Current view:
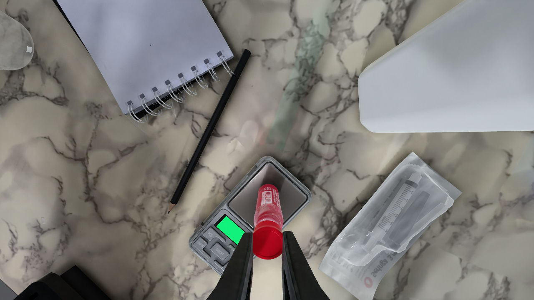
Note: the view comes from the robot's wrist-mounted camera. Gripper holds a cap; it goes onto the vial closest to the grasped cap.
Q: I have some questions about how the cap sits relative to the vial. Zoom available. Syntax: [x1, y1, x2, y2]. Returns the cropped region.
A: [210, 170, 310, 270]
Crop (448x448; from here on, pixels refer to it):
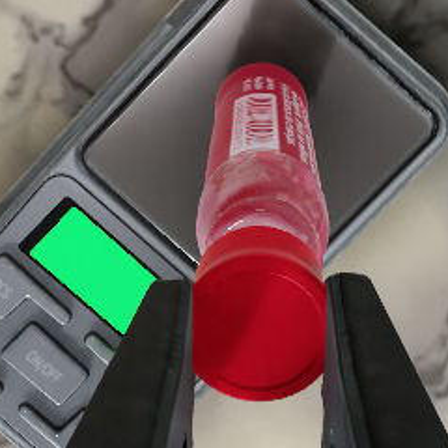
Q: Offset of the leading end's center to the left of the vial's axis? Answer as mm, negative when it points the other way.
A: 0.5
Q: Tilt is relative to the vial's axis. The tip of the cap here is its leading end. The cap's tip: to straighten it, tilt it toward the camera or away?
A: Away, by 3°.
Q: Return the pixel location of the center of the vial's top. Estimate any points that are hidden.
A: (263, 265)
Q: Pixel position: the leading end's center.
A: (258, 284)
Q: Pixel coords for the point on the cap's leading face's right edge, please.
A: (323, 283)
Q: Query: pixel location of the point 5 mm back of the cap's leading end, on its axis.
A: (258, 309)
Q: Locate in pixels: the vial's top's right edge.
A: (324, 264)
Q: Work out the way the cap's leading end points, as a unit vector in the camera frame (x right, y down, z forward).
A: [0.00, -0.15, 0.99]
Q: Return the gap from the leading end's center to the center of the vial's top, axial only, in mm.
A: 3.9 mm
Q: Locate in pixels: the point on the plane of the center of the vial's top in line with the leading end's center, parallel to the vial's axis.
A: (258, 267)
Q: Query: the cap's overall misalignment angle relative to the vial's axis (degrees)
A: 3°
